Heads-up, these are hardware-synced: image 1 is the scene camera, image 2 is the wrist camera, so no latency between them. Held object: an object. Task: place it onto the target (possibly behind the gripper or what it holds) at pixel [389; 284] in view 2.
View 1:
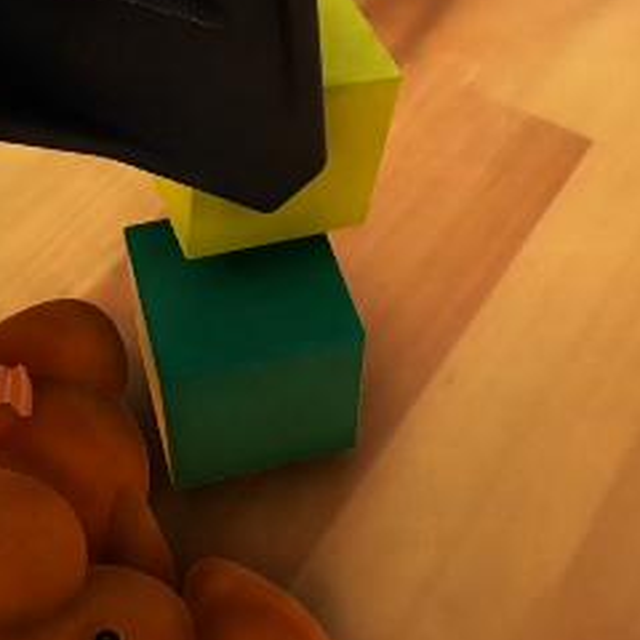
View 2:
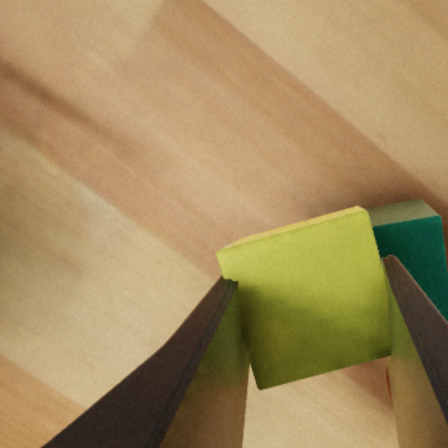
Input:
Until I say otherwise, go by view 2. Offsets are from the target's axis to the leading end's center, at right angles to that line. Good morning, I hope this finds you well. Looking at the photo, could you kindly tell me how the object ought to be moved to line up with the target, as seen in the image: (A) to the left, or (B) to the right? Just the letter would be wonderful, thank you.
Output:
B
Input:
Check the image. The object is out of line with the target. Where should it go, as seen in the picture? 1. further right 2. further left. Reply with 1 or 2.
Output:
1
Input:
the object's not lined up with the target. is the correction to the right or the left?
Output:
to the right
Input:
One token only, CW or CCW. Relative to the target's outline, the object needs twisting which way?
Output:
CW
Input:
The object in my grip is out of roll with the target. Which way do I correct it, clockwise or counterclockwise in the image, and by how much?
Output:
Clockwise, by 6°.
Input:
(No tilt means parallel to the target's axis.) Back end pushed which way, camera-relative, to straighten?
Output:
Away from the camera.
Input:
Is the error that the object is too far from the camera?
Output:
No
